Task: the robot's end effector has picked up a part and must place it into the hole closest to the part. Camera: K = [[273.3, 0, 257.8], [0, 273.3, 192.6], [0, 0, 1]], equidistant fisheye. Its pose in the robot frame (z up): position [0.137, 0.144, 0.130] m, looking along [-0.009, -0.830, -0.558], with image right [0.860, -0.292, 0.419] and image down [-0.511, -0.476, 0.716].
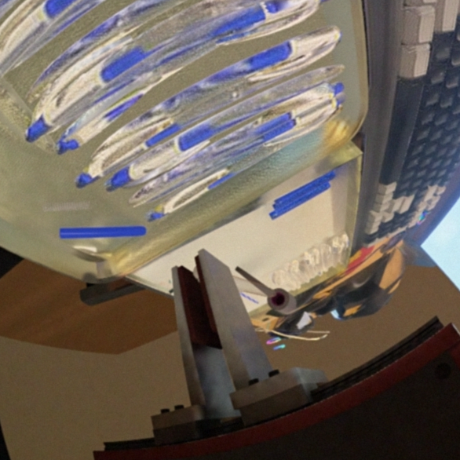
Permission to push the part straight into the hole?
Not yet. Tilt the part's tail end 4 deg to the right and 3 deg toward the top of the picture, pivoting on its leading end. Shift the part 1.3 mm to the right and 4.1 mm toward the bottom of the picture. Then slide it straight in.
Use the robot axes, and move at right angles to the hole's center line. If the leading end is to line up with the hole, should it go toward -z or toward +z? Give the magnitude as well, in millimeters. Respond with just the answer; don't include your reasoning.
+z, 4.3 mm
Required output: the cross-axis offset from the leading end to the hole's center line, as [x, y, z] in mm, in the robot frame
[-0.6, 0.0, 4.3]
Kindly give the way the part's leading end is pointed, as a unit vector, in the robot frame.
[0.09, -1.00, -0.02]
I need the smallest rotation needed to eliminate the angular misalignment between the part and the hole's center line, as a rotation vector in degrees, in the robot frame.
[-1, 0, -5]
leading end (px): [274, 294]
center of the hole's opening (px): [278, 299]
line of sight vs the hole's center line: 15 deg
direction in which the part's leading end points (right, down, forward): [0.36, 0.42, 0.84]
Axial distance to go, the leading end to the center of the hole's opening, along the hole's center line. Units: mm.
Unclear when looking along the axis: about 0 to 12 mm. A side view would settle it.
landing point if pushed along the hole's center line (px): [276, 295]
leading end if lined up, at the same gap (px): [276, 298]
